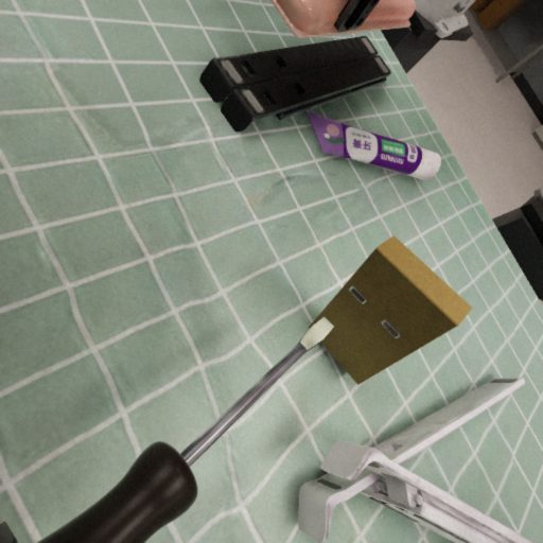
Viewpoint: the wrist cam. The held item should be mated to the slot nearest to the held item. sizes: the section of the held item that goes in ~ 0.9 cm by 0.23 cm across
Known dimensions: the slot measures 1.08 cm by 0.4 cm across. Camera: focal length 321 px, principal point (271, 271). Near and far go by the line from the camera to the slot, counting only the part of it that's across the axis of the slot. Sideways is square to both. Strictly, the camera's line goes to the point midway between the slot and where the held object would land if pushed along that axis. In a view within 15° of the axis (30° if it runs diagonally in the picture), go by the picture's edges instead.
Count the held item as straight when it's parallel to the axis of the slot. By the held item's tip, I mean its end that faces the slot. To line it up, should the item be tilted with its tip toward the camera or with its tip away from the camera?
Tilt it 6° with its tip toward the camera.

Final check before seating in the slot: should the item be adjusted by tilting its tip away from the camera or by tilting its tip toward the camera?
It should be adjusted by tilting its tip 6° toward the camera.

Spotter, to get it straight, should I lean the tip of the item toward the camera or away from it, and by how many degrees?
Toward the camera, 6°

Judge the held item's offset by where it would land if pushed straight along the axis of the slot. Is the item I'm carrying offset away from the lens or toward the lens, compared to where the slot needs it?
It's offset toward the lens.

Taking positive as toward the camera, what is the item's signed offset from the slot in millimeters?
+3.2 mm

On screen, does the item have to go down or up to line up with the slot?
Up

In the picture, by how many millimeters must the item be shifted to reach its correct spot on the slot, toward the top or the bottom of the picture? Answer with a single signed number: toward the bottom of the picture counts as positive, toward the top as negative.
-1.8 mm

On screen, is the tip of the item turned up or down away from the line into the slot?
up

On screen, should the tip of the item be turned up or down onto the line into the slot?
down

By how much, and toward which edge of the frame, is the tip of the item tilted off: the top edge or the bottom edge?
4° toward the top edge
